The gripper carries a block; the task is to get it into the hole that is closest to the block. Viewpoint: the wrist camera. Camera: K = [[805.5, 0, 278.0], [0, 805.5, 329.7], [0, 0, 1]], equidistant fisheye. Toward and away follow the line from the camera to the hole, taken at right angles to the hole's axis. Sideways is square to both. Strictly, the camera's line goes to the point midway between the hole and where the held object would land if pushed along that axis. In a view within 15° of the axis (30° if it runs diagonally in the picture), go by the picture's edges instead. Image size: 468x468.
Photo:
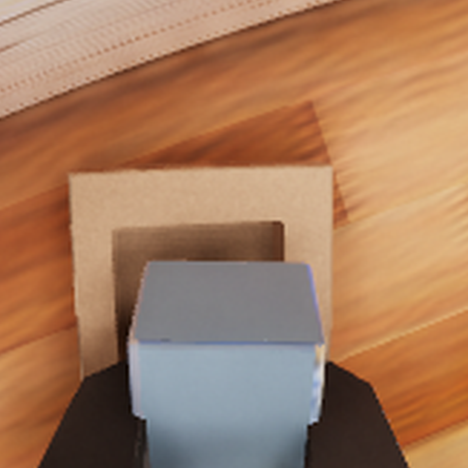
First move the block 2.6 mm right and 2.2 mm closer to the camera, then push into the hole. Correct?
No. That move goes the wrong way. Swing the block's rear end 14° right and 9° closer to the camera, pivoting on its leading end. Shift the block 2.6 mm left and 2.2 mm closer to the camera. Then slide it straight in.
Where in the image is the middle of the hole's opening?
(201, 308)
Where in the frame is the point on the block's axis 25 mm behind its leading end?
(226, 409)
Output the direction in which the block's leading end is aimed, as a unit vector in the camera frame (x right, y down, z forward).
[-0.05, -0.50, 0.87]
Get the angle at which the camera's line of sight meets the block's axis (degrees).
30°
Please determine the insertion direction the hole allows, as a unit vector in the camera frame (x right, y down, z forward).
[-0.21, -0.26, 0.94]
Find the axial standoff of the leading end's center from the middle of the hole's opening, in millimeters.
15.0 mm
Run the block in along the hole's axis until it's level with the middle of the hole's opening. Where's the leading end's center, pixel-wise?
(216, 311)
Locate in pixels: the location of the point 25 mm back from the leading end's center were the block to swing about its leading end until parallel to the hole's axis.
(251, 373)
